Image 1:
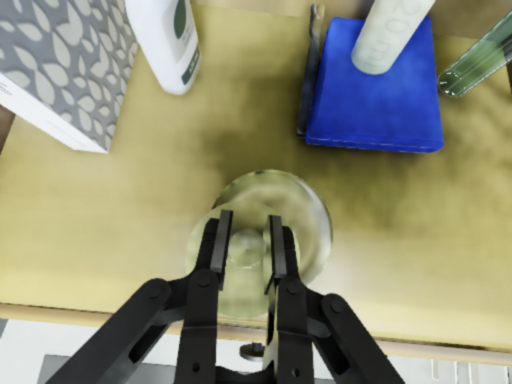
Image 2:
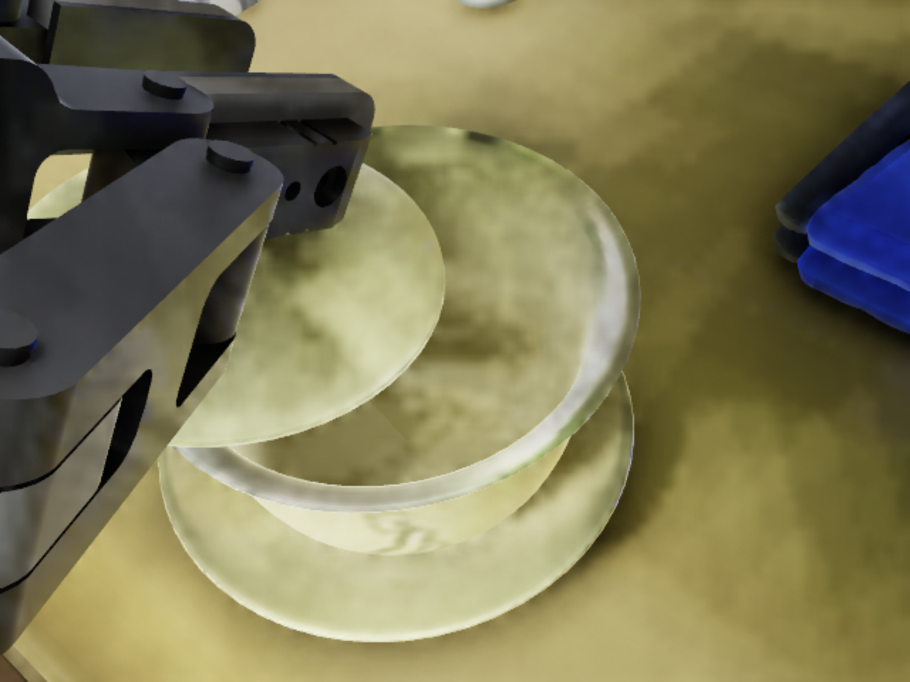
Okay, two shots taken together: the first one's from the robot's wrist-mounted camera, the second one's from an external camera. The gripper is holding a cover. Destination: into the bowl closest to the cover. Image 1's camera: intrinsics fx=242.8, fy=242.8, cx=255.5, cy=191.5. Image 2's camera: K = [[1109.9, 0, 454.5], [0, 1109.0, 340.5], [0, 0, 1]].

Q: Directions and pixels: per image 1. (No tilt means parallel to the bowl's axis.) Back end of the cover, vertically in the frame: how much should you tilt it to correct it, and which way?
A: 7°, down
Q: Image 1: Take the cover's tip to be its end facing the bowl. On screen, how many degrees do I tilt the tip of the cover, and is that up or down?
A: 7°, up
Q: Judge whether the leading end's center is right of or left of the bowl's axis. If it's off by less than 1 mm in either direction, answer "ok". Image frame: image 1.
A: Left
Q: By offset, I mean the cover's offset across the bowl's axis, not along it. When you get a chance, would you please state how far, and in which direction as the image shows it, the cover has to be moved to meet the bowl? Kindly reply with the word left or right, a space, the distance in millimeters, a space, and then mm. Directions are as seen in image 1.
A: right 18.0 mm
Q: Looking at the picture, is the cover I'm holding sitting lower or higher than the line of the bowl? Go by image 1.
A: lower
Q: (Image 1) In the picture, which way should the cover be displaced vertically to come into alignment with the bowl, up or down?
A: Up
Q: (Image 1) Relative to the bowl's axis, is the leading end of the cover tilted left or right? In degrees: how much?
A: Left, 3 deg
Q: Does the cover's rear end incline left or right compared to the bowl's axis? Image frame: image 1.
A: Right
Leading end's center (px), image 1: (244, 254)
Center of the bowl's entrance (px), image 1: (269, 229)
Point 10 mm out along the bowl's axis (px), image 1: (271, 227)
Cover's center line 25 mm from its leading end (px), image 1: (246, 248)
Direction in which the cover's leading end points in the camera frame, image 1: [-0.11, 0.37, 0.92]
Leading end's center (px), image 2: (223, 273)
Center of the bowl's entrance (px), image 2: (377, 288)
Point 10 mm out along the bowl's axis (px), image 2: (370, 248)
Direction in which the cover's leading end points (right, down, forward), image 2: [-0.06, 0.69, 0.72]
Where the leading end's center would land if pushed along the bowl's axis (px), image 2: (235, 309)
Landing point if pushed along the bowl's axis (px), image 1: (244, 254)
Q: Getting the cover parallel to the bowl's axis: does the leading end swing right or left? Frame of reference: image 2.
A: Right
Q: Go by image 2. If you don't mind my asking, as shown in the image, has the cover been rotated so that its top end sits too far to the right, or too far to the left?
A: Its top end sits 8° too far to the right.
